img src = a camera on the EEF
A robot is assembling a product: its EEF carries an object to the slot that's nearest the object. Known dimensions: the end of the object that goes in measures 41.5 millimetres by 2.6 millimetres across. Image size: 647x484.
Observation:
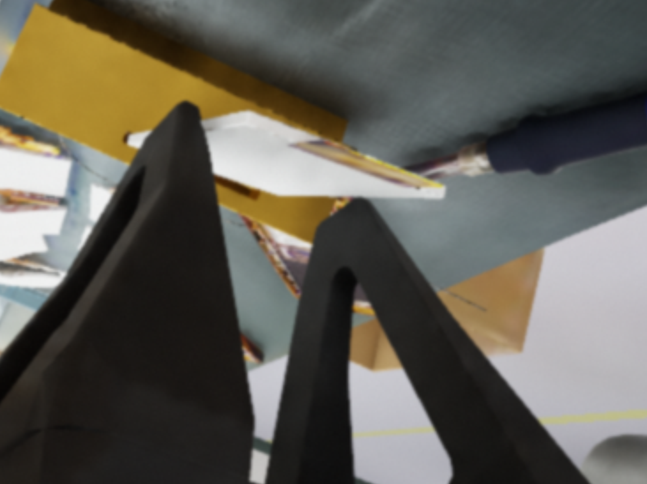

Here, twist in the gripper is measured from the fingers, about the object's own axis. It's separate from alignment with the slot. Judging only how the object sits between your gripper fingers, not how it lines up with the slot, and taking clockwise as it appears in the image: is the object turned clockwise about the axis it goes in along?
No

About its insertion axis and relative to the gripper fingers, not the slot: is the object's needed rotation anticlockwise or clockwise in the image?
clockwise

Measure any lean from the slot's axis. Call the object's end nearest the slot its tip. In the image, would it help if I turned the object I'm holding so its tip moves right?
Yes

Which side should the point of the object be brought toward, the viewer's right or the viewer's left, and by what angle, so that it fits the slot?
The viewer's right, 19°

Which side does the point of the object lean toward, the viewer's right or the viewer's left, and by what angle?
The viewer's left, 19°

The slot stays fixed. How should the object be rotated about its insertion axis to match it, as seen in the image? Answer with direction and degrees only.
clockwise 7 degrees

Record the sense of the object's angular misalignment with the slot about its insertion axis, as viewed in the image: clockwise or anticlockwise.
anticlockwise

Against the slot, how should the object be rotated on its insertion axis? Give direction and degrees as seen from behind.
Clockwise 7°
